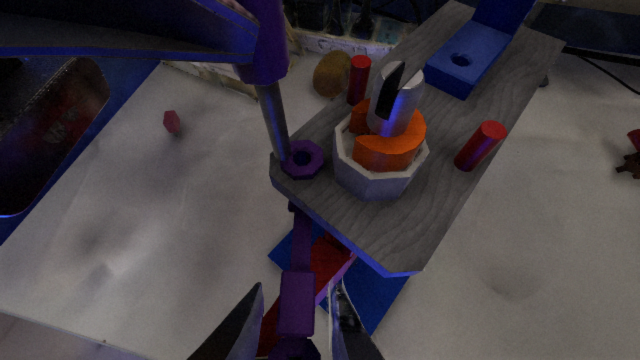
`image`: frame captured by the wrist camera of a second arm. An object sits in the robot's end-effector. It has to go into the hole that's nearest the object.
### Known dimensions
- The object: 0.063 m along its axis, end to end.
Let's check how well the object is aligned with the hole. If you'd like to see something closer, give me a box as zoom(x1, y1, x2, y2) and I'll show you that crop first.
zoom(230, 90, 330, 190)
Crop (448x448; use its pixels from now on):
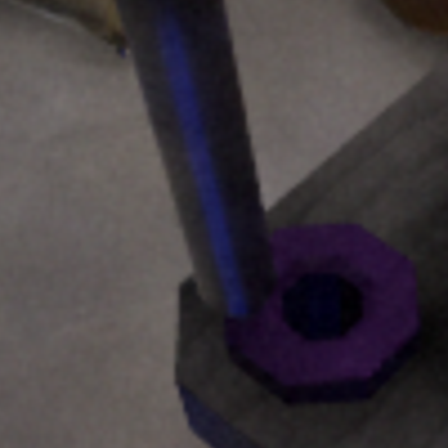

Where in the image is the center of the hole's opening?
x=321, y=298

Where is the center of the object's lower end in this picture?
x=242, y=303

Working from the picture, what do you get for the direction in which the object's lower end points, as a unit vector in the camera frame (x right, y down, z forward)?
[0.02, 0.50, 0.86]

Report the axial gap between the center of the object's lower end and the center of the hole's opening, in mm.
1 mm

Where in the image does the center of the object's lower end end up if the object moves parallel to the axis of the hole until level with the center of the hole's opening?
x=244, y=311

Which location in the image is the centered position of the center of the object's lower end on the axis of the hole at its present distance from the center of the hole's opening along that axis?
x=320, y=291

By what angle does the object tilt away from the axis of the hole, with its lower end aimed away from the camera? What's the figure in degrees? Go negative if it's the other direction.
-1

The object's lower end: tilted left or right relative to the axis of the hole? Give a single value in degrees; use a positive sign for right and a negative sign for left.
1

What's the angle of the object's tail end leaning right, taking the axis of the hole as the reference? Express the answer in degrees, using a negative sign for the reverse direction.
-1
